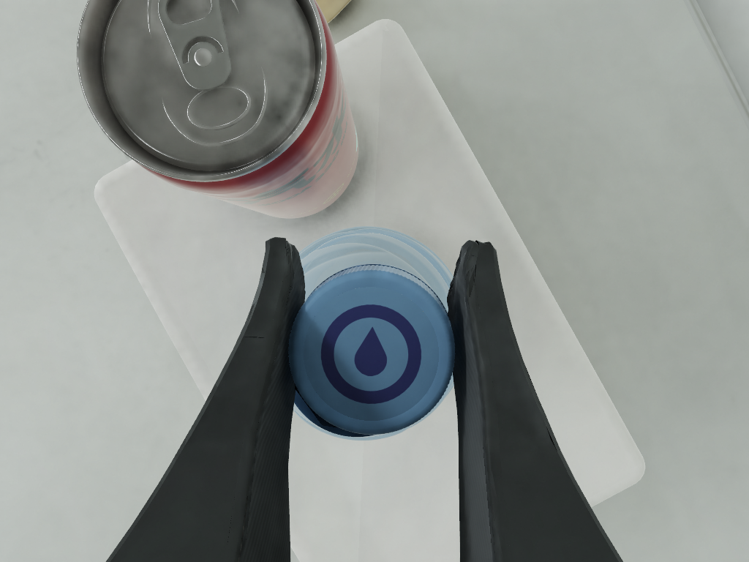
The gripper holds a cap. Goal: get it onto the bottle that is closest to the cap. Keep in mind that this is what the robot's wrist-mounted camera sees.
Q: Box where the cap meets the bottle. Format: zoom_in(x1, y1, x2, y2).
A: zoom_in(190, 150, 510, 470)
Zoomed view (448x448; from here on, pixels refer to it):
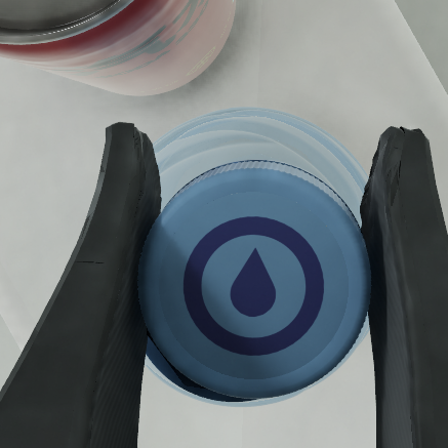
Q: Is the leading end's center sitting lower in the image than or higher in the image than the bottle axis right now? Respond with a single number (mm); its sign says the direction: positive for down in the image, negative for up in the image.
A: -6.7
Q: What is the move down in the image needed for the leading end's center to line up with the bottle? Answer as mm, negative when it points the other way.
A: +6.7
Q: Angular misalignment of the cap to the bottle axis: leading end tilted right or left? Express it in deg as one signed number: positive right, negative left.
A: +1
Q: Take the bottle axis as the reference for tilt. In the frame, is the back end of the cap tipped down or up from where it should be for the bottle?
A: down
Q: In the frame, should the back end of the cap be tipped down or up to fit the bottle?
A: up
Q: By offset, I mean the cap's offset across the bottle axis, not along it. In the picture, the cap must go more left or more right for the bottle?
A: More left
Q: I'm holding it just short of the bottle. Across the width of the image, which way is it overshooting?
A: To the right.
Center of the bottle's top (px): (229, 311)
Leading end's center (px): (257, 268)
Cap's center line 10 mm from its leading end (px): (254, 281)
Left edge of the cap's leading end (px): (147, 267)
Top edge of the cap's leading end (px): (257, 158)
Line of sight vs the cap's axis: 10 degrees
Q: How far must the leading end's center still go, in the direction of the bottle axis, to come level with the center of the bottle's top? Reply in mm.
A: Unclear when looking along the axis: about 0 to 12 mm. A side view would settle it.
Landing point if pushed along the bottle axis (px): (257, 265)
